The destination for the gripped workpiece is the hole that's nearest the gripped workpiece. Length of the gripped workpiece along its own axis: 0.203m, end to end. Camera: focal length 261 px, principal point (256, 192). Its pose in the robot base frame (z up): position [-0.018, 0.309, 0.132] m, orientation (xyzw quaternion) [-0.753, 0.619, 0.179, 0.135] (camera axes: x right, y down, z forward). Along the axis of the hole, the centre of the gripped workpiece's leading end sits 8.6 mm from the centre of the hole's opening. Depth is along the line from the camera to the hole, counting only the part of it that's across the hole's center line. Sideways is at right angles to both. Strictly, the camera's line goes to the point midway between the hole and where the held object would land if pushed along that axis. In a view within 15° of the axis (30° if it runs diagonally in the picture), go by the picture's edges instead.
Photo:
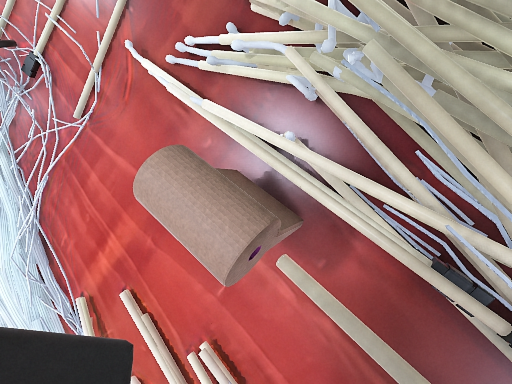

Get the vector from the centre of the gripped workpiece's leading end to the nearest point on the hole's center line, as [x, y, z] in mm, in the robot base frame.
[-4.0, 1.7, 0.4]
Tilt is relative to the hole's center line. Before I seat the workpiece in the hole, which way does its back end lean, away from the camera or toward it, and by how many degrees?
Toward the camera, by 14.7 degrees.
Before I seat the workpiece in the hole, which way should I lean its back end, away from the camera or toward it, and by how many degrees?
Away from the camera, by 14.7 degrees.
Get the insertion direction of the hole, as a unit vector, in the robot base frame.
[0.40, 0.92, 0.00]
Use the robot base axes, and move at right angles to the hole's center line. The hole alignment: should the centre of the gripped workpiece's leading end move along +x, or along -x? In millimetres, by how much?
4.0 mm -x
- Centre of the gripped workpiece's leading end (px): (281, 260)
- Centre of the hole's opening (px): (254, 253)
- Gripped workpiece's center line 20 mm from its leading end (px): (330, 305)
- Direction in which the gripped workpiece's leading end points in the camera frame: [-0.64, -0.50, 0.58]
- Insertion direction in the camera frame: [-0.75, -0.57, 0.35]
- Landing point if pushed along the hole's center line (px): (261, 243)
